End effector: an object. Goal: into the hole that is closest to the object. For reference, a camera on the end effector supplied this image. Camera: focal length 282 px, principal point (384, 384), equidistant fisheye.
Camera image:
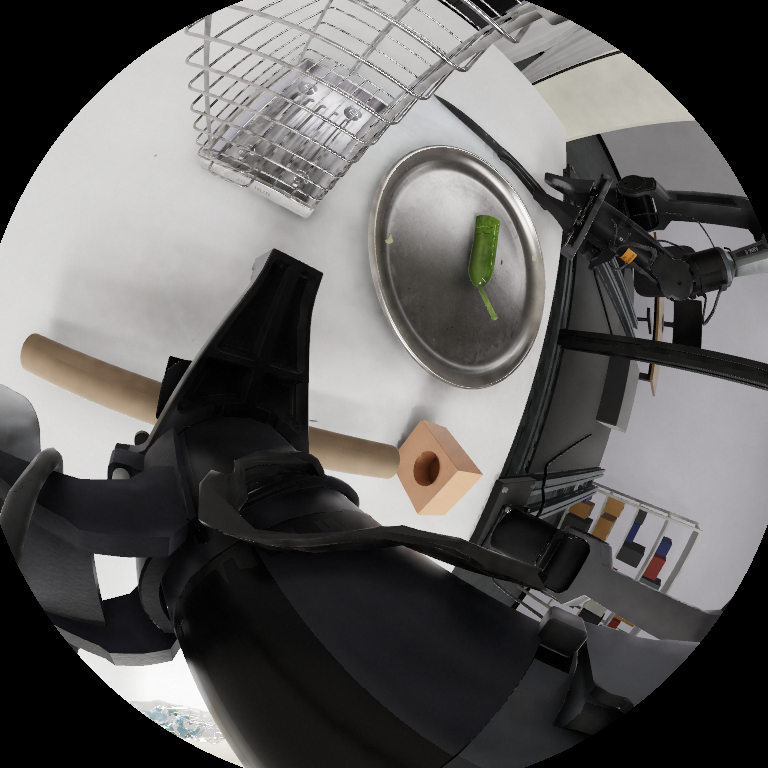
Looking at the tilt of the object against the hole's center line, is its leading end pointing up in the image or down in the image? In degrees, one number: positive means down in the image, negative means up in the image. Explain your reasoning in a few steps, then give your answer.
Leading end at (391, 462)
50 mm back along its center line: (329, 450)
If it were straight, that would be at (332, 449)
The difference has a component of 2.2 px down in the image
At about 1.51 px/mm, that's 2.2 / 1.51 = 1.5 mm
Its tail end leans asin(1.5 / 50) = 2° that way, so its leading end points up in the image
Final answer: -2
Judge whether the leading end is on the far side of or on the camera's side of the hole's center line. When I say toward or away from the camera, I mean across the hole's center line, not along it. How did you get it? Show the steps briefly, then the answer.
Leading end at (391, 462), hole at (426, 468)
Gap along the axis ≈ 33.3 mm
Pushed straight in, it lands at (422, 468)
Its miss has a component of 3.0 px away from the camera
Scale that way ≈ 0.87 px/mm
Offset = 3.0 / 0.87 = 3.4 mm
Final answer: far side
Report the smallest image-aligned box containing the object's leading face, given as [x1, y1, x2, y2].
[382, 446, 401, 479]
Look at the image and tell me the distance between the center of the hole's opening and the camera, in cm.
23.2 cm
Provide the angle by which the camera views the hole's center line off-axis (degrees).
45°
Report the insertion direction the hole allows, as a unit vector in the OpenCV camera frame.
[0.78, 0.32, 0.53]
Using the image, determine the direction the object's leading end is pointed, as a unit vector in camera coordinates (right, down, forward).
[0.84, 0.28, 0.47]
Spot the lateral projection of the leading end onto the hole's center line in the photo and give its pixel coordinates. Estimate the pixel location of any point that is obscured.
(394, 462)
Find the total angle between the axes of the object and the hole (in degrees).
6°
